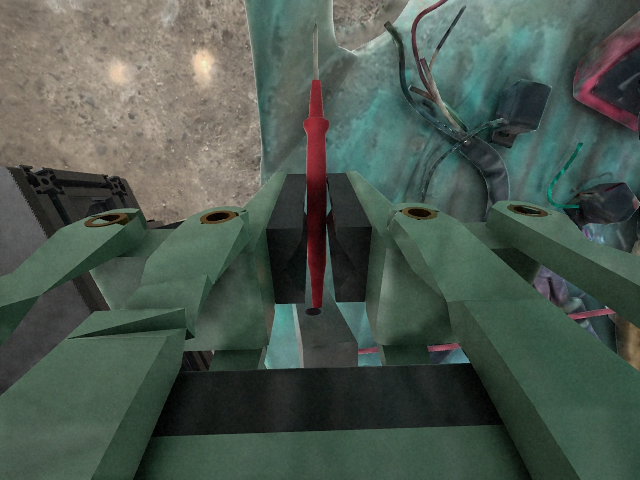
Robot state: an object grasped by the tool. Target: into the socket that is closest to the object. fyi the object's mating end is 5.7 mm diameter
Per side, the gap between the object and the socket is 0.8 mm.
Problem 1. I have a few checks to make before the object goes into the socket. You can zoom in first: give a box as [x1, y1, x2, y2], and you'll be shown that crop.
[260, 240, 400, 380]
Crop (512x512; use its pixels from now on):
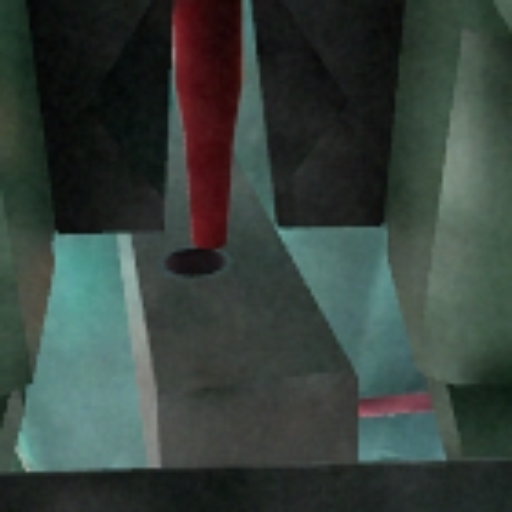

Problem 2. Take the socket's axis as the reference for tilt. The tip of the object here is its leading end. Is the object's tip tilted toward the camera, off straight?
Yes.

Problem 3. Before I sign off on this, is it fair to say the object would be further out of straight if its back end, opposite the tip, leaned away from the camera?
Yes

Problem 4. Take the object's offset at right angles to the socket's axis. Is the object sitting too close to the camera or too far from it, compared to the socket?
Too close

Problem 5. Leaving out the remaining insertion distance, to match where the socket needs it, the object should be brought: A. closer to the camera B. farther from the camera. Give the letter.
B
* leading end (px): (209, 243)
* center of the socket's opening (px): (195, 261)
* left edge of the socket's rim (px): (163, 263)
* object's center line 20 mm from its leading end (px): (208, 62)

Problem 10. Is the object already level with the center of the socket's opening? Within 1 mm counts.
no
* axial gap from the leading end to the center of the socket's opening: 4.7 mm
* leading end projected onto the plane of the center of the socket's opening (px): (210, 283)
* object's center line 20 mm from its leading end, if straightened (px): (203, 67)
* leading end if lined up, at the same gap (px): (193, 223)
